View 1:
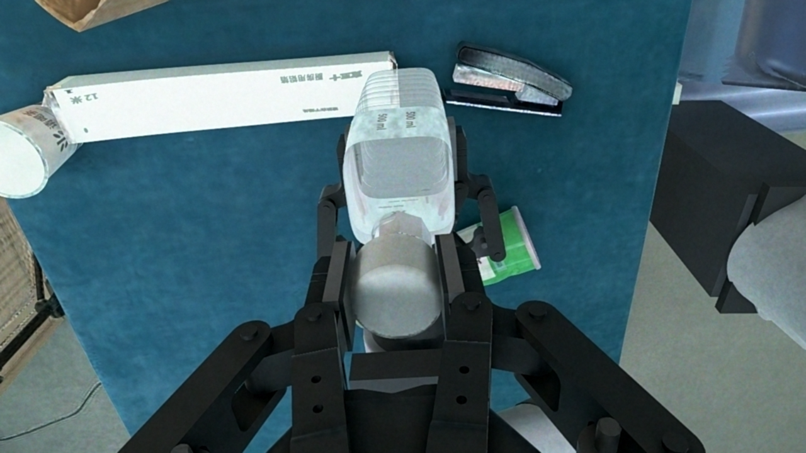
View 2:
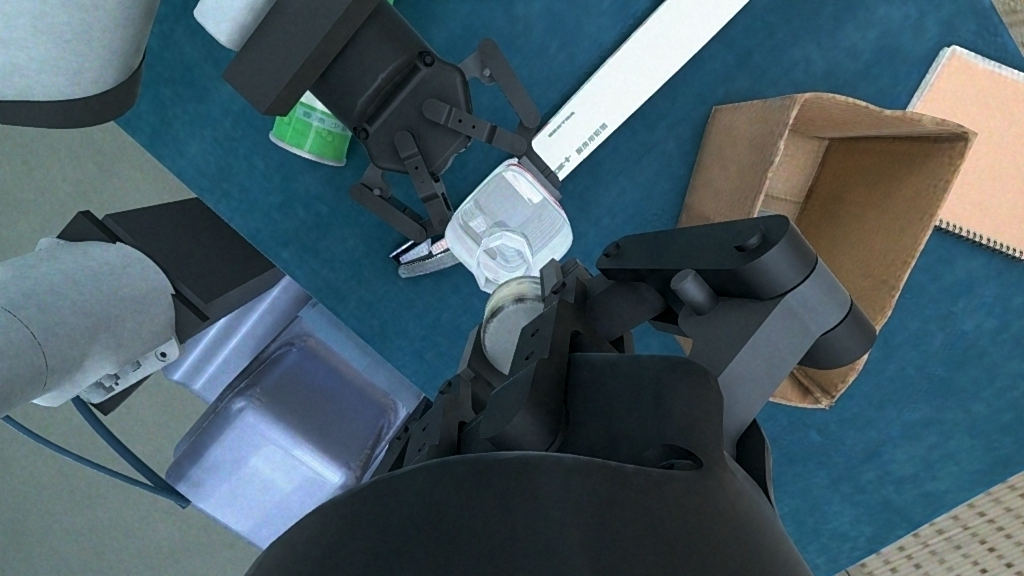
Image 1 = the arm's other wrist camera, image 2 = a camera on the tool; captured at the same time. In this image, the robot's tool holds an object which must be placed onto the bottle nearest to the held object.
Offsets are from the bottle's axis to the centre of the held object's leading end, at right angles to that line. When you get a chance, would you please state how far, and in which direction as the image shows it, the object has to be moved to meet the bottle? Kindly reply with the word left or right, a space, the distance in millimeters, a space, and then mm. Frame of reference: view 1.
right 2.2 mm
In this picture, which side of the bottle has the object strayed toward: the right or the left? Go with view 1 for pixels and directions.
It has strayed toward the left.
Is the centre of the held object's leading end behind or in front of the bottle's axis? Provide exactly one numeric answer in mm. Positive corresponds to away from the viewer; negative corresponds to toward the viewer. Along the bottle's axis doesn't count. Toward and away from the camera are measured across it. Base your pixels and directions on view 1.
-14.4
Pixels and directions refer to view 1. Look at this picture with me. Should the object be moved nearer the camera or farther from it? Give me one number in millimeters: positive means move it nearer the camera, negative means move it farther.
-14.4 mm
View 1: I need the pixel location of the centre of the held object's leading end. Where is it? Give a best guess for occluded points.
(396, 269)
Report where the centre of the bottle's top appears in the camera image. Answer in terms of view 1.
(402, 258)
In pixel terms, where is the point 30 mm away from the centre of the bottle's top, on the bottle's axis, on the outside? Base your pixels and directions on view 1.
(401, 302)
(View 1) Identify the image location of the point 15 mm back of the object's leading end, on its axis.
(396, 294)
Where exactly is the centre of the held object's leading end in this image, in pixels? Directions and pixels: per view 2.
(527, 315)
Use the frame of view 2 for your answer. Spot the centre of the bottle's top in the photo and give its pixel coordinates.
(502, 269)
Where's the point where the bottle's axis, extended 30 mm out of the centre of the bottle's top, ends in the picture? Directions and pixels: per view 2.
(498, 292)
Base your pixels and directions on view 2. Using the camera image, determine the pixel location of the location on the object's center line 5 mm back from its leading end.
(527, 321)
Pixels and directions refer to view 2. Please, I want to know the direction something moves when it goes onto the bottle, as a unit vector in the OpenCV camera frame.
[0.02, -0.32, 0.95]
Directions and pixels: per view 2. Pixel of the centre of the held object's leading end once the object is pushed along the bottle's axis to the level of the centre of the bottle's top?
(526, 291)
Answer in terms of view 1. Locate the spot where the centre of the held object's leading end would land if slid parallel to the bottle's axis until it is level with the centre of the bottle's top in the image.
(397, 229)
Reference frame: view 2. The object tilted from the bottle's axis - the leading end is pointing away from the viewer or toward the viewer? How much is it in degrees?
1° toward
